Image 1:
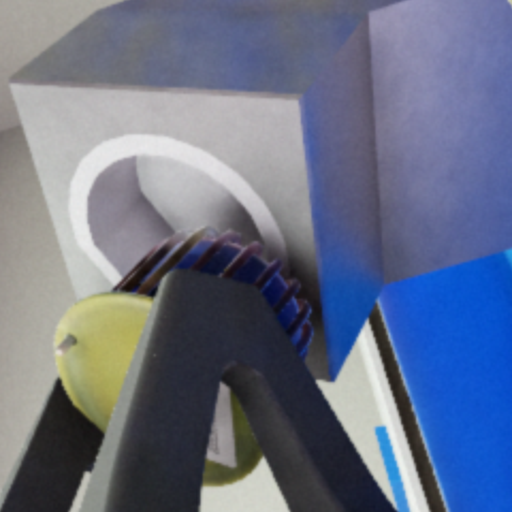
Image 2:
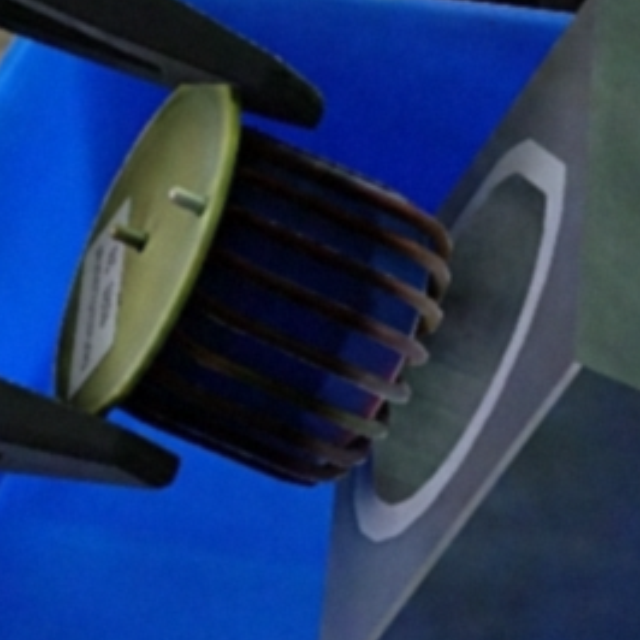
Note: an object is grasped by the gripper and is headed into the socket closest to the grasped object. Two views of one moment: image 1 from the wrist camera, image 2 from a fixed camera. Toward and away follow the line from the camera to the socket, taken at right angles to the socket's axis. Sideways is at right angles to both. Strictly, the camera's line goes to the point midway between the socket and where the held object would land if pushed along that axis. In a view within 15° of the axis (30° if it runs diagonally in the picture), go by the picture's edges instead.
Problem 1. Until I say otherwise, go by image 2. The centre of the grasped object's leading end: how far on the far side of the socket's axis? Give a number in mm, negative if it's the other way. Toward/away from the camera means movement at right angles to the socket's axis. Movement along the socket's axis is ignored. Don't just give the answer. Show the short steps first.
Image 2: leading end at (387, 349), socket at (457, 333)
Image 1: leading end at (235, 296), socket at (174, 244)
Let g be the gap along the axis, d the offset away from image 2's camera, and s the offset downward in image 2
s ≈ 4.1 mm
In image 2 it looks 5.5 mm out along the axis: 0.96 g + 0.27 d = 5.5
In image 1 it looks 13.3 mm across the axis (right is positive): 0.98 d + 0.17 s = 13.3
Solving: g = 2.1 mm, d = 12.9 mm
=> 12.9
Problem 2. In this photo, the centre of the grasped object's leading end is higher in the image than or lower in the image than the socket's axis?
Lower
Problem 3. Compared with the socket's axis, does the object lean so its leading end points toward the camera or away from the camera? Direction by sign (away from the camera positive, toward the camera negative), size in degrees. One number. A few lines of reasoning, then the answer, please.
If it were straight, the object would be seen about 75° from end-on
It's seen about 71° from end-on
Its rear end leans 75 - 71 = 4° toward the camera, so its leading end points away from the camera
=> 4
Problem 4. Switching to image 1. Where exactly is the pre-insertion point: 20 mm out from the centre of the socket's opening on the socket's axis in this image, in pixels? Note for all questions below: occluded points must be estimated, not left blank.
(115, 317)
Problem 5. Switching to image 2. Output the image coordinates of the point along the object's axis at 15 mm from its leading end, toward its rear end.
(248, 290)
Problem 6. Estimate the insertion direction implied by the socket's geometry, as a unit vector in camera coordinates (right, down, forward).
[0.90, 0.38, 0.19]
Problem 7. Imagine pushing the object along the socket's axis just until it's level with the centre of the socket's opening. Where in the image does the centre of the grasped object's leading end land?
(406, 358)
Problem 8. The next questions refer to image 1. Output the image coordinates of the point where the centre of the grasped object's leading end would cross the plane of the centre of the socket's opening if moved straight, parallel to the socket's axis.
(240, 289)
